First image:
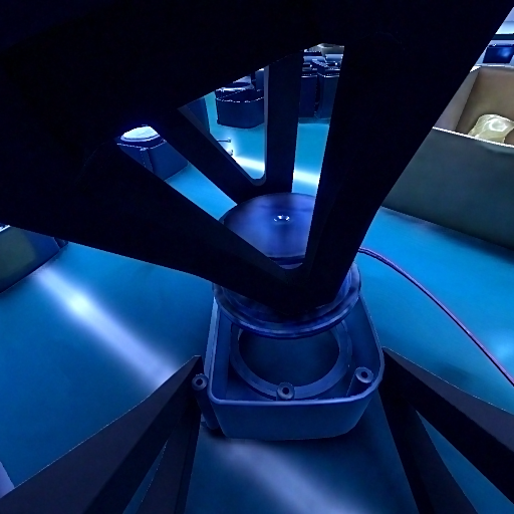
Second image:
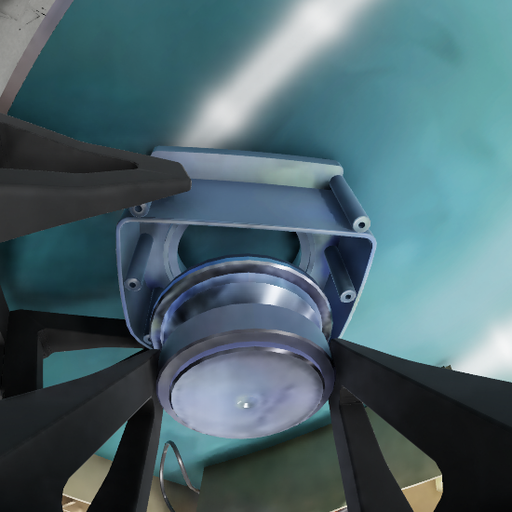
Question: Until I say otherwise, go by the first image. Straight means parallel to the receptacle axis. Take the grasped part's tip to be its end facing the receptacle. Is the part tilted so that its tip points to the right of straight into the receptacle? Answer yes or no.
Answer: yes

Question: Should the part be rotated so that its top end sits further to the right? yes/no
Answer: yes

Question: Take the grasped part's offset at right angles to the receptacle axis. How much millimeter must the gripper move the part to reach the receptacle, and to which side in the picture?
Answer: 3 mm to the right

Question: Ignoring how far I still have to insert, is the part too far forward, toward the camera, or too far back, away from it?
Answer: It's too far forward.

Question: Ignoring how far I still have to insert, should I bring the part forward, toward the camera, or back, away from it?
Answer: I should bring it back.

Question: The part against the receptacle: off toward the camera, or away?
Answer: toward the camera
